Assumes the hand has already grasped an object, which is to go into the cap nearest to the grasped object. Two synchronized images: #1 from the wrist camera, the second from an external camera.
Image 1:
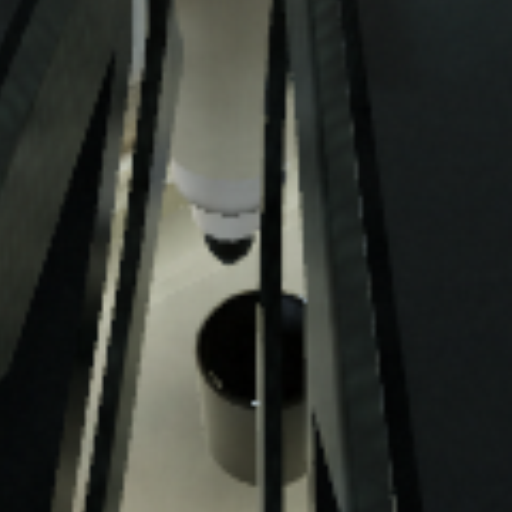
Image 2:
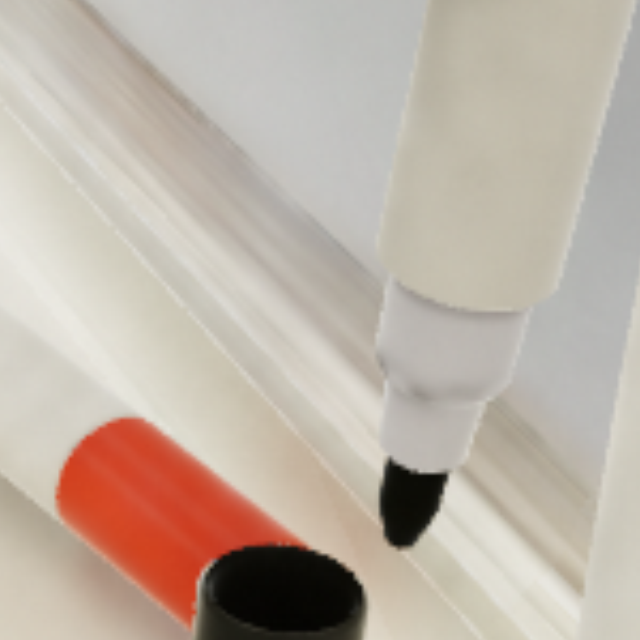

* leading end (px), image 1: [229, 257]
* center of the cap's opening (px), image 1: [265, 347]
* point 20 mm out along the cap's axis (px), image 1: [267, 247]
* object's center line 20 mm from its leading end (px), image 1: [229, 119]
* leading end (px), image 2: [398, 545]
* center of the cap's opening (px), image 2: [283, 589]
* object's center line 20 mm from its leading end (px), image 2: [465, 268]
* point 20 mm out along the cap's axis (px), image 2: [308, 308]
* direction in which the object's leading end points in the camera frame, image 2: [-0.10, 0.84, 0.54]
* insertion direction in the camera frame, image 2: [0.00, 0.86, 0.51]
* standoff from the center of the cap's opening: 0.3 cm
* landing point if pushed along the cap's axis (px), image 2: [394, 579]
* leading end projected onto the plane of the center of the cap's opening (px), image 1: [229, 270]

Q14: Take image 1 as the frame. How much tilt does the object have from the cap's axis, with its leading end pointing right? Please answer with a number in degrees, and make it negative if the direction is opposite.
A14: -1

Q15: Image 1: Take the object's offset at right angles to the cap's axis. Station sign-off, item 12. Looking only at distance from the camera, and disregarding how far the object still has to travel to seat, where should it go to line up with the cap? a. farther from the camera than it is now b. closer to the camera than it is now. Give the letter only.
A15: b

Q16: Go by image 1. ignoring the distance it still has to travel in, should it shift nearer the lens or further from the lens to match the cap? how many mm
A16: nearer the lens, 7 mm

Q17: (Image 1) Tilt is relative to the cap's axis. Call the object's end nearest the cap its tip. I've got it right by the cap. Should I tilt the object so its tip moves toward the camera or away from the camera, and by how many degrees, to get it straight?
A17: Tip away from the camera, 6°

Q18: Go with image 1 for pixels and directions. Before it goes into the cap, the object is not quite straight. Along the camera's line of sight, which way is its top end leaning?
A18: Away from the camera
